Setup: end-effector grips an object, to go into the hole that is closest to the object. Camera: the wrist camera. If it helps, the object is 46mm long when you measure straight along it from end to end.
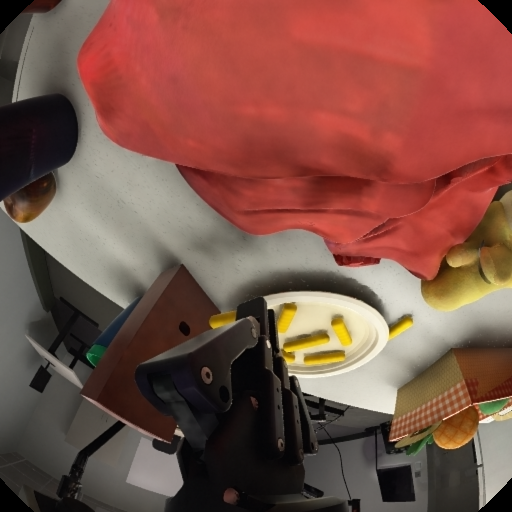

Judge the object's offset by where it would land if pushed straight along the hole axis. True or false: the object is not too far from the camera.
False
